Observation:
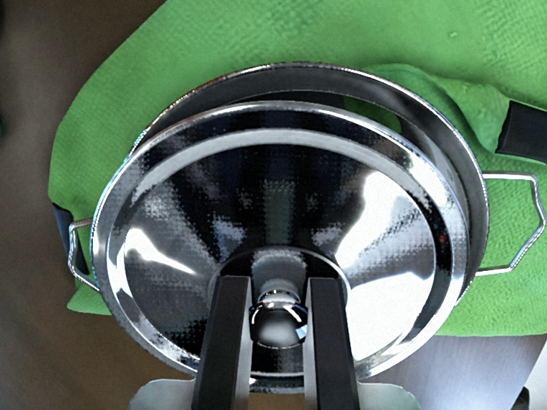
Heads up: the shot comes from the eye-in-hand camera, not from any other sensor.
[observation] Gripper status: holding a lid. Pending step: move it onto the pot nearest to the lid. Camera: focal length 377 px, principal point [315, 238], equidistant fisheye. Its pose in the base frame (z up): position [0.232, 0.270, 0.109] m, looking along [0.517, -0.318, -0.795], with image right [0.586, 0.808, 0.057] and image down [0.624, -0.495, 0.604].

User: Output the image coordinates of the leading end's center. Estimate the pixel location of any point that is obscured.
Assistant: [279, 291]
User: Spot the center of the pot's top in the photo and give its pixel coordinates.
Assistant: [302, 267]
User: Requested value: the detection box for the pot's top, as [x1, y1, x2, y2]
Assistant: [109, 61, 490, 374]
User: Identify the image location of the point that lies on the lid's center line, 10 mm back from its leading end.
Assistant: [278, 321]
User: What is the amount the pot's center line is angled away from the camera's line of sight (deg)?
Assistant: 42
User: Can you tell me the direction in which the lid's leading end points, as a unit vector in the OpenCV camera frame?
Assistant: [-0.06, -0.61, 0.79]
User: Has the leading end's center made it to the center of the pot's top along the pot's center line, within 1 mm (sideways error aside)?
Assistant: no
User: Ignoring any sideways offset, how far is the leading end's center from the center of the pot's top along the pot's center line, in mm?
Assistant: 3.7 mm
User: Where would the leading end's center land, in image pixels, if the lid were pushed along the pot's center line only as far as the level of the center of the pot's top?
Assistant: [279, 281]
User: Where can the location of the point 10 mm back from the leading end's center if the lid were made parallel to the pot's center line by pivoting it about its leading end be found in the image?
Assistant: [278, 321]
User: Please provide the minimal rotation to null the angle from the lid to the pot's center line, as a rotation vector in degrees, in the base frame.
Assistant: [0, 0, 0]
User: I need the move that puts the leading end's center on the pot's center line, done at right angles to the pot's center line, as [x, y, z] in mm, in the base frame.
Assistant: [-0.2, 7.6, 0.0]
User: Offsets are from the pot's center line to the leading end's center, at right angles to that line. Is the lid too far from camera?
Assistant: Yes
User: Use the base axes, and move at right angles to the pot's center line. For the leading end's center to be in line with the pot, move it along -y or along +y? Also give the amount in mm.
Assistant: 7.6 mm +y
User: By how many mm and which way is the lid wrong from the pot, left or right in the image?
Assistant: 5.9 mm left
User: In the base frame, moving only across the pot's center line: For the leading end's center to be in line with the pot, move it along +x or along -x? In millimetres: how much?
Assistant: 0.2 mm -x
